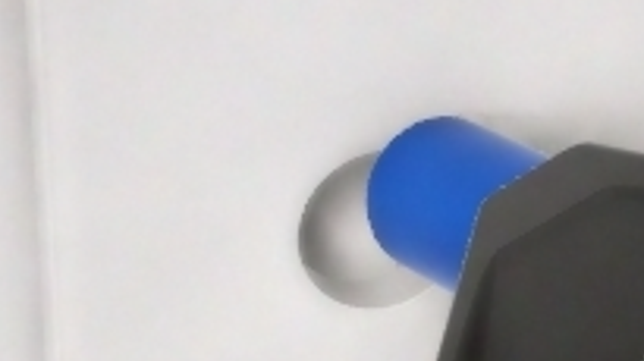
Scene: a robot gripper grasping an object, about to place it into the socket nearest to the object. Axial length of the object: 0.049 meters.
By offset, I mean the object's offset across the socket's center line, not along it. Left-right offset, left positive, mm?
-5.2 mm
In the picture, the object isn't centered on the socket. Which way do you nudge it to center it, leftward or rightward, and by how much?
Leftward, 5.2 mm
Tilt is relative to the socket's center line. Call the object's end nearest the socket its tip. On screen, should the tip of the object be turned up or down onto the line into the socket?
up
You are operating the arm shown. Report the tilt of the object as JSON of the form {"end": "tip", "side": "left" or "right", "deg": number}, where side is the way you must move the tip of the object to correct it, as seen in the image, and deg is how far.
{"end": "tip", "side": "right", "deg": 8}
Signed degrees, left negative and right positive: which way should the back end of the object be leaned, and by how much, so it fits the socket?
-8°
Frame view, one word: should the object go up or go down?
down
